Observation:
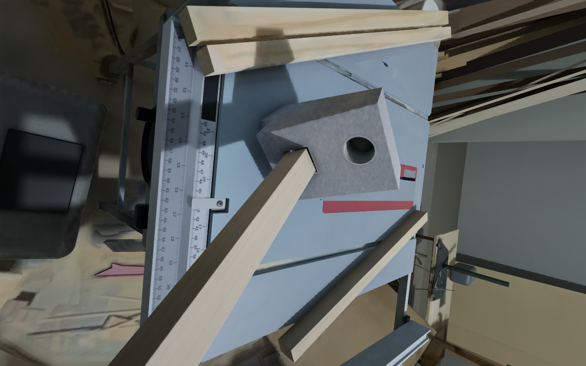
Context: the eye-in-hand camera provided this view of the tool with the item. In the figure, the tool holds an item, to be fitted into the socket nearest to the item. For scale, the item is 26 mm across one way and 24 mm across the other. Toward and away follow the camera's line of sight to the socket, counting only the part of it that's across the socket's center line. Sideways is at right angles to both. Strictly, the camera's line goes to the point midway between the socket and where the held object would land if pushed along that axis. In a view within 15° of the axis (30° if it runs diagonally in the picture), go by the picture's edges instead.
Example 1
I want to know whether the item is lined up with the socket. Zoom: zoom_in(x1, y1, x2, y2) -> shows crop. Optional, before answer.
zoom_in(250, 120, 350, 220)
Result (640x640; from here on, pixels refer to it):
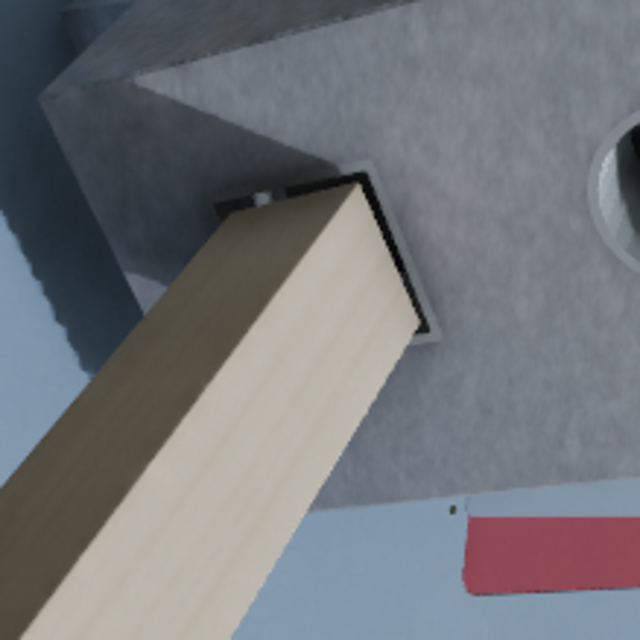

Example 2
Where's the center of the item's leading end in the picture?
(325, 267)

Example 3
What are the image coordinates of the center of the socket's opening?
(322, 268)

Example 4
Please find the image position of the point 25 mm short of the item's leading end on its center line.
(265, 350)

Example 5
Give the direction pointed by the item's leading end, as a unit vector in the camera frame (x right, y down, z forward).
[0.38, -0.56, 0.74]

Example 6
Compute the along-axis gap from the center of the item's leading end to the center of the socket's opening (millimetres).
2

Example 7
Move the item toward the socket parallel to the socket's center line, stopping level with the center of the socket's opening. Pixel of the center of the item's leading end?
(329, 260)

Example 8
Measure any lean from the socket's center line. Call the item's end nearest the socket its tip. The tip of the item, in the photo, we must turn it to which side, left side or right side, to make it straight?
left

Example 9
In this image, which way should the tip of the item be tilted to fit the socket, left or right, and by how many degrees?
Left, 2 degrees

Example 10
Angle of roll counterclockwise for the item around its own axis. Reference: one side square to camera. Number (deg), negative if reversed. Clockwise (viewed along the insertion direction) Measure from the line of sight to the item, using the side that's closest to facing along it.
-36

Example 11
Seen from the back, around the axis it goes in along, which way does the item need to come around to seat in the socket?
Clockwise

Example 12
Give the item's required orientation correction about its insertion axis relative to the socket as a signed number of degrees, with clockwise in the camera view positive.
2°

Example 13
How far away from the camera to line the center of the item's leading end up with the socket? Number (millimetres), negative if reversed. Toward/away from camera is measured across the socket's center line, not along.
2

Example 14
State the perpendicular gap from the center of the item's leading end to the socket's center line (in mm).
2
